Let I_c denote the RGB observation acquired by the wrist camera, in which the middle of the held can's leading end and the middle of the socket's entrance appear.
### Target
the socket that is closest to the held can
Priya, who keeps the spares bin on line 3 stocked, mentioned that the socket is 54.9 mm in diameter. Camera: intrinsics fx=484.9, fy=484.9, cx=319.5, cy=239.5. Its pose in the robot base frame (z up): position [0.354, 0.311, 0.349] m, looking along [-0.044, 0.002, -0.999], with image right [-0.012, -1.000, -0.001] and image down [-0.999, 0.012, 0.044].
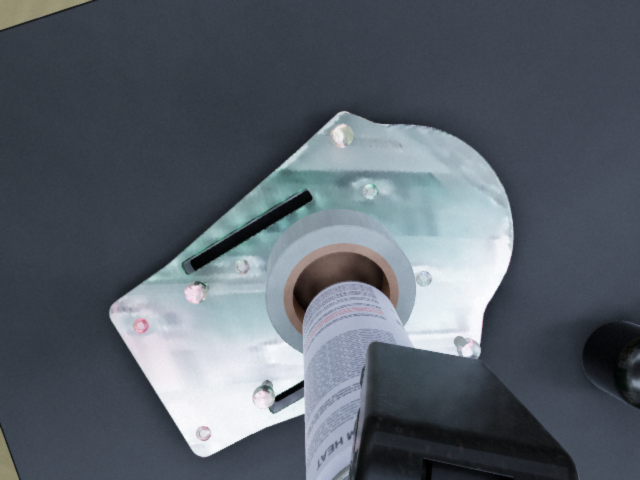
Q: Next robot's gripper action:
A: Tilt the held can's back end 7 degrees farther from the camera, pivoting on its leading end. Move the held can 15.7 mm closer to the camera. Then push it straight in.
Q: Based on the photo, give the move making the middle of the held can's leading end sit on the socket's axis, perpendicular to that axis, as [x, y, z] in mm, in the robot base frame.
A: [14.3, 4.1, 5.0]
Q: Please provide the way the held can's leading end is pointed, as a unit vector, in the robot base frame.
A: [0.20, 0.04, -0.98]
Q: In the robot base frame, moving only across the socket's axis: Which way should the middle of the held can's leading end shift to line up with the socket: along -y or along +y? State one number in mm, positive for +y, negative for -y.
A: 4.1
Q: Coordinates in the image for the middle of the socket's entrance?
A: (341, 297)
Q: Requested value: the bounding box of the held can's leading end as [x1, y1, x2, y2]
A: [303, 280, 394, 364]
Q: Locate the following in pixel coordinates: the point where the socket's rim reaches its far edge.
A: (352, 337)
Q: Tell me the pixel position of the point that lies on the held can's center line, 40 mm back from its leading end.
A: (357, 357)
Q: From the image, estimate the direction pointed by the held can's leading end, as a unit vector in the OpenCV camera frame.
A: [-0.04, -0.24, 0.97]
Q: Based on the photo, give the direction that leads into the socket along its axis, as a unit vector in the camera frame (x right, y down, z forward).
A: [-0.08, -0.35, 0.93]
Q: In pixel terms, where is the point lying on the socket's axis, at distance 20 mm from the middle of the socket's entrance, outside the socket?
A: (346, 314)
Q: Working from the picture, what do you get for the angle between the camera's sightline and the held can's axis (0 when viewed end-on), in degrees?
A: 24 degrees
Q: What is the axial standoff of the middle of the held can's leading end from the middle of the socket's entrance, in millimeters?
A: 3.4 mm
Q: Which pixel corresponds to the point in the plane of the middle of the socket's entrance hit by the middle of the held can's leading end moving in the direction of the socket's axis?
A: (348, 320)
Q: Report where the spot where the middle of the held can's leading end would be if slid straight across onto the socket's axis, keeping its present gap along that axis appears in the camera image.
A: (342, 300)
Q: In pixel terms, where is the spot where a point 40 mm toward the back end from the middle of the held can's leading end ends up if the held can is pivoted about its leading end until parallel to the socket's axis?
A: (360, 365)
